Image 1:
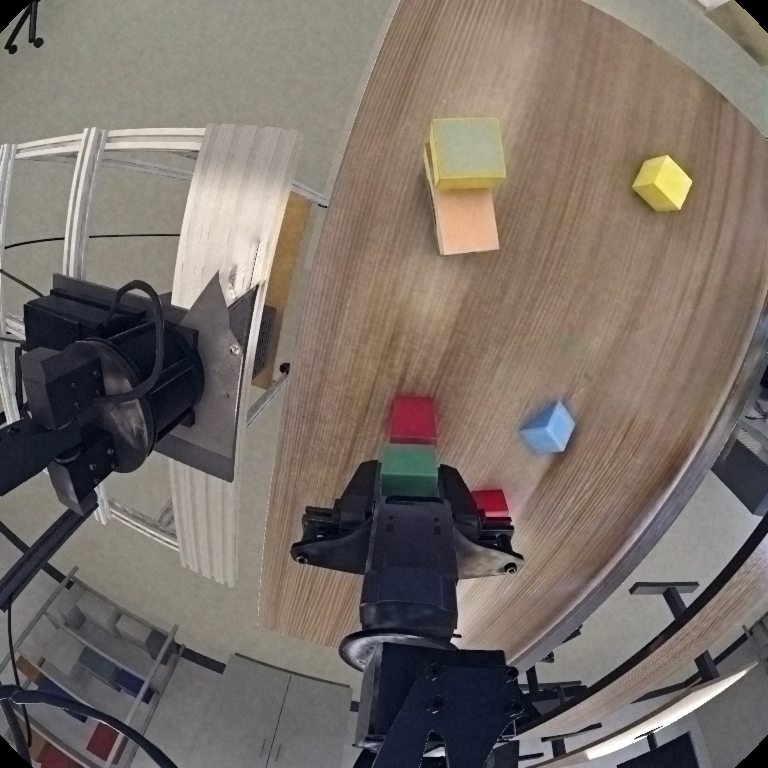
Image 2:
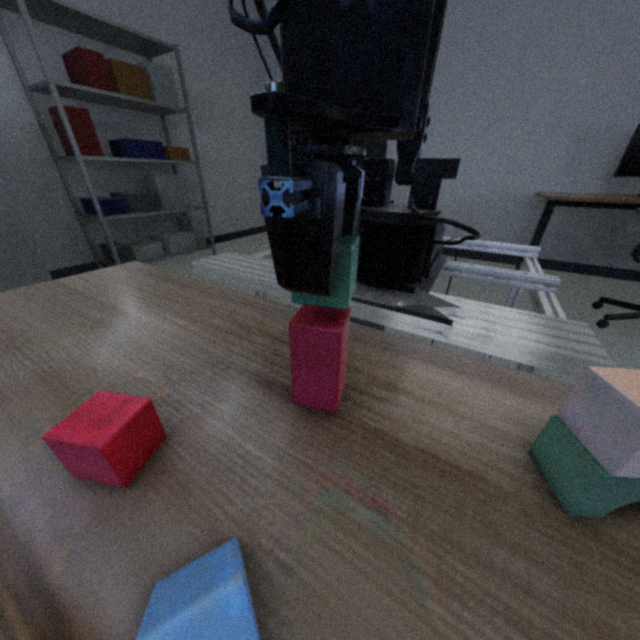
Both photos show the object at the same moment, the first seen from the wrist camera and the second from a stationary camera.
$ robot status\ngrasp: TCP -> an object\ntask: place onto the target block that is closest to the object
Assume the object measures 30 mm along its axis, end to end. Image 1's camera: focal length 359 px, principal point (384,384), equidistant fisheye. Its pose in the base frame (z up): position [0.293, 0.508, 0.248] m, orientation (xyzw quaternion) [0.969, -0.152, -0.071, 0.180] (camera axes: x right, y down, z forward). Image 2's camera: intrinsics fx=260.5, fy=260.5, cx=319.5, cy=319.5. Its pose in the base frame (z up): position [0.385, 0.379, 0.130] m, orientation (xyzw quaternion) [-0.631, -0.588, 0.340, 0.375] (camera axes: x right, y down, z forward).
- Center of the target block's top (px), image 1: (412,456)
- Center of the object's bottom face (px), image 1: (408,464)
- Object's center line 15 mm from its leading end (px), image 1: (408,479)
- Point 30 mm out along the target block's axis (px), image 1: (411,486)
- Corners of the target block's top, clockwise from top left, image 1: (389,435), (437,437), (433,476), (388,474)
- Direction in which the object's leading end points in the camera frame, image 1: [0.07, -0.37, 0.92]
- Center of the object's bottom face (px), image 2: (325,295)
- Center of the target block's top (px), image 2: (321,314)
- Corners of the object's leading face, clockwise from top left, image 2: (307,282), (355,287), (348,310), (291,303)
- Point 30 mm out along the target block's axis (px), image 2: (322,261)
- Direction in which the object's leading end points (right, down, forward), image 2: [-0.01, 0.87, 0.50]
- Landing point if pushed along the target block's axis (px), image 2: (325,312)
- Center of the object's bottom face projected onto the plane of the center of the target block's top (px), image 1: (409,454)
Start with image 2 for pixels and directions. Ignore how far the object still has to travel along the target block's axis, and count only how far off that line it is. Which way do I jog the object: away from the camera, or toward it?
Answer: toward
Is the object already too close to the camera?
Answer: No
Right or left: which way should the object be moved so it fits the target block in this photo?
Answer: left
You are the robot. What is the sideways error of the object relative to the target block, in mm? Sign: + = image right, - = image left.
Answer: +2.1 mm
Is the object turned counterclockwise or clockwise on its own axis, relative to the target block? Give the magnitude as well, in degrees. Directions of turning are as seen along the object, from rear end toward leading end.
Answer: 1 degree counterclockwise
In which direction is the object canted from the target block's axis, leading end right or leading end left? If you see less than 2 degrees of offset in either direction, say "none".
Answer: none
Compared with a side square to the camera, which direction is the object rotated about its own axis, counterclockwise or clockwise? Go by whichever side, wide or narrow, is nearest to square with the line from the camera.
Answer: Clockwise
